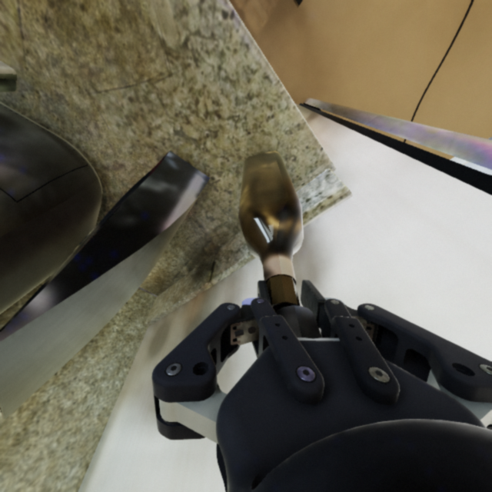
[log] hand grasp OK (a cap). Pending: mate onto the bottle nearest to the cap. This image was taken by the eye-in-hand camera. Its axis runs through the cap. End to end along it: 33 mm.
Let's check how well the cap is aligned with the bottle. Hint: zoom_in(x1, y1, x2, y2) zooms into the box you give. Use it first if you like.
zoom_in(230, 280, 330, 380)
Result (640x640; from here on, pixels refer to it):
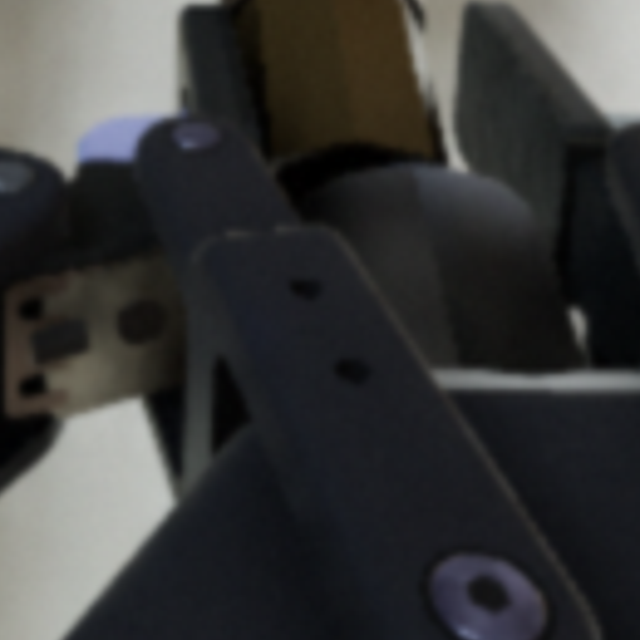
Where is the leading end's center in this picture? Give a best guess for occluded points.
(398, 246)
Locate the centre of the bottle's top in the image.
(347, 202)
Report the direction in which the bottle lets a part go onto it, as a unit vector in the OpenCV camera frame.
[0.02, -0.65, 0.76]
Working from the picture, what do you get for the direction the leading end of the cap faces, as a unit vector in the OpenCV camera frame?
[0.01, -0.57, 0.82]
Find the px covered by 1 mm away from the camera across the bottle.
4.6
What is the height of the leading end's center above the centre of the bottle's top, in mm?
8.1 mm
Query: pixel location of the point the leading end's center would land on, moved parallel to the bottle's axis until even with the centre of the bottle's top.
(386, 181)
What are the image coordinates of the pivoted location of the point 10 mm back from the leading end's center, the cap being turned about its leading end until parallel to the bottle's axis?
(413, 336)
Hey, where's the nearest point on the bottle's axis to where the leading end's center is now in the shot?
(357, 267)
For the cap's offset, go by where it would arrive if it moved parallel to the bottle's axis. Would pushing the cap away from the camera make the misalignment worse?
No
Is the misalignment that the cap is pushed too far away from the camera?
No
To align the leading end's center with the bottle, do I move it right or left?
left
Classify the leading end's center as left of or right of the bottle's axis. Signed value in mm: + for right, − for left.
+4.8
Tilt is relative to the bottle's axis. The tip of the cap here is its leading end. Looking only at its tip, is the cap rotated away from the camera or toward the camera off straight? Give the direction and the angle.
Away from the camera, 5.0°
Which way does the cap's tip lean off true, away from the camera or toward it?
Away
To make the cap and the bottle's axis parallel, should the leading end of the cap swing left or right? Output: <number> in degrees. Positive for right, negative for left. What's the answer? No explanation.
+1.7
